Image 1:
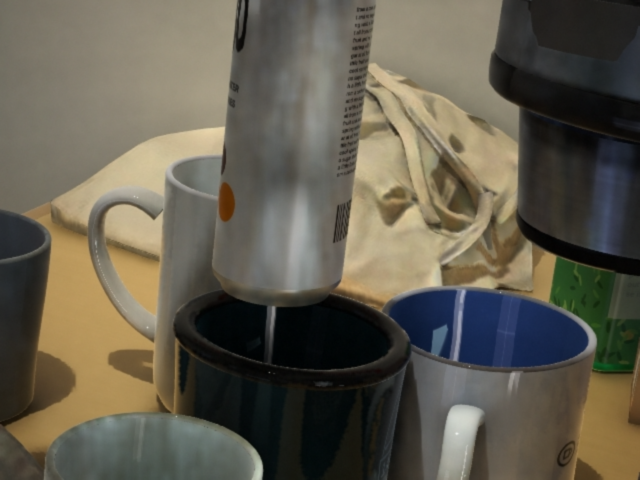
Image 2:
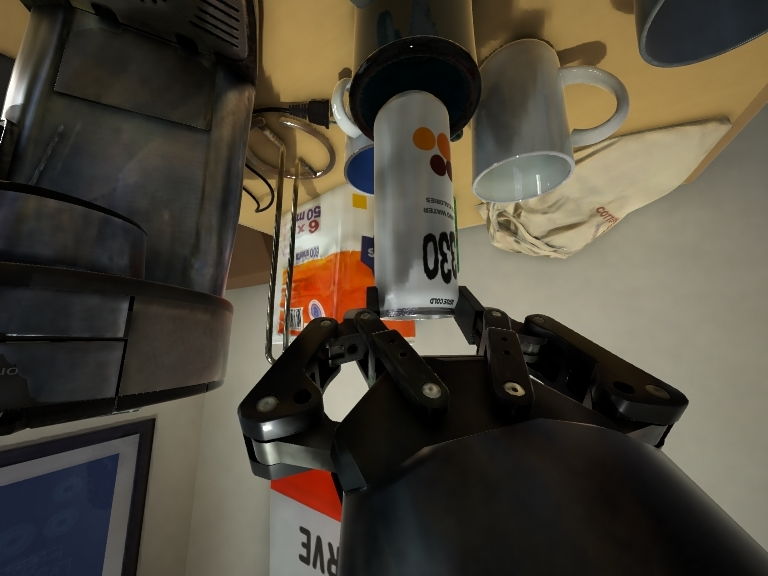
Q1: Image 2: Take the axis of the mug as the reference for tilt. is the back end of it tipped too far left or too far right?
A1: right

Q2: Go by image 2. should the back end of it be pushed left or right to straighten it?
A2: left

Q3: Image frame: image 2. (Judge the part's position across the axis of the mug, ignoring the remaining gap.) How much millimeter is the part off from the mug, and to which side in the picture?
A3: 1.9 mm to the left

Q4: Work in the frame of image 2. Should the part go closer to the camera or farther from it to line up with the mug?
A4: Farther

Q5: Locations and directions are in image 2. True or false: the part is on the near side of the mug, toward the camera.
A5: True

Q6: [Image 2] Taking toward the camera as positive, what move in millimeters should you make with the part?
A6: -15.1 mm
